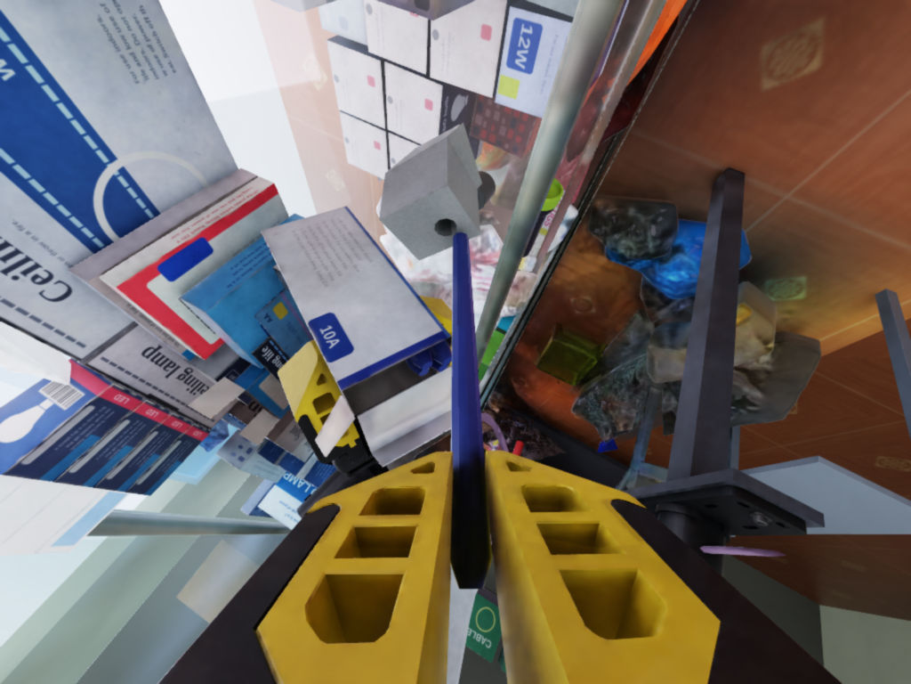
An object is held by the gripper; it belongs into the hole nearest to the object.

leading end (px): [460, 239]
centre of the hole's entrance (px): [445, 227]
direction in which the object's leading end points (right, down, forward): [-0.01, -0.80, 0.60]
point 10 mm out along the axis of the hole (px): [445, 242]
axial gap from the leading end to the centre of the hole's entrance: 4.4 mm
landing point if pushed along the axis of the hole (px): [460, 232]

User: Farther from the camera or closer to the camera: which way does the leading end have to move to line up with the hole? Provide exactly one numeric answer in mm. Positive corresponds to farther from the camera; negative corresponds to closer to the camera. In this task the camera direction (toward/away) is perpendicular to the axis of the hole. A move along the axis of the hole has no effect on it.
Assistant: -3.2

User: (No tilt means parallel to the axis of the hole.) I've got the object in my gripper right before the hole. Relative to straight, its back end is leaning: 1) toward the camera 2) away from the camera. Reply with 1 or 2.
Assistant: 1

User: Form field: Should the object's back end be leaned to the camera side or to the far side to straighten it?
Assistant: The back end should be leaned 9° to the far side.
